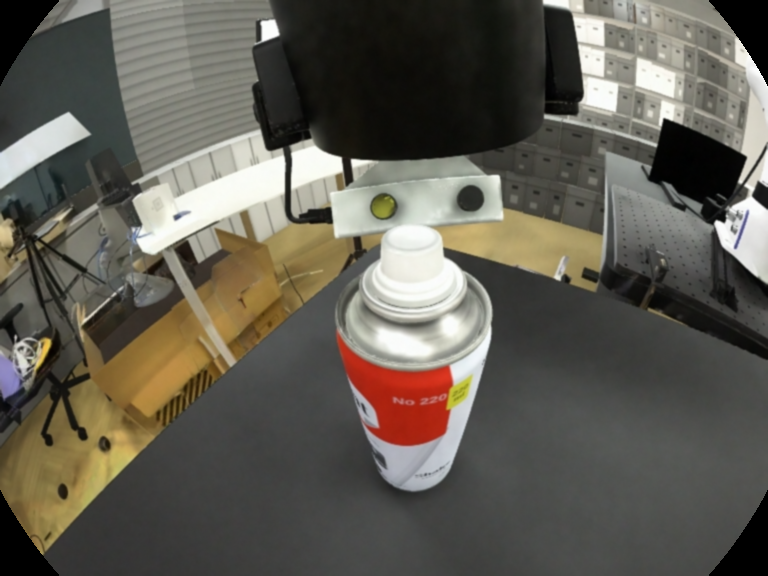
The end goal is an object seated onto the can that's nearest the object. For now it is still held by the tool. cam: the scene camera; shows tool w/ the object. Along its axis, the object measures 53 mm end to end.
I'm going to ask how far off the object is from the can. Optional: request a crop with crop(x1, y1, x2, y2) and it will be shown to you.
crop(240, 0, 600, 360)
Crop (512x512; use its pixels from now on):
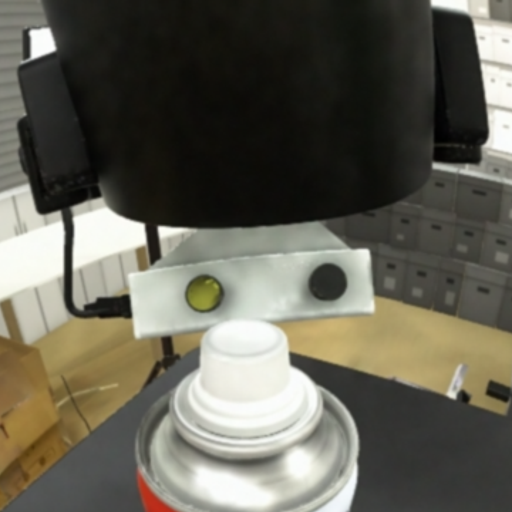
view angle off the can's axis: 61 deg
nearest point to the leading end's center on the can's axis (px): (235, 158)
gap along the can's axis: 33.1 mm
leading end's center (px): (264, 157)
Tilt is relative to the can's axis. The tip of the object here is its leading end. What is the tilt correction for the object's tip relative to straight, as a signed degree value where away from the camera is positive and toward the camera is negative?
-13°
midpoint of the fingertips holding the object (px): (257, 73)
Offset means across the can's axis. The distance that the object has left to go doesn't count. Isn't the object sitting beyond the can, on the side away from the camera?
Yes
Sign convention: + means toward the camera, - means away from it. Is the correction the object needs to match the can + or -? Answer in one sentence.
The correction is +.
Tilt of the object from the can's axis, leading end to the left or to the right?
right
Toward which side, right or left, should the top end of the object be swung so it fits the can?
right
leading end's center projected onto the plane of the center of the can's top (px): (268, 333)
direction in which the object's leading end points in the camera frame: [0.18, 0.62, 0.76]
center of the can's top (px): (244, 336)
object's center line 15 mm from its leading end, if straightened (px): (259, 68)
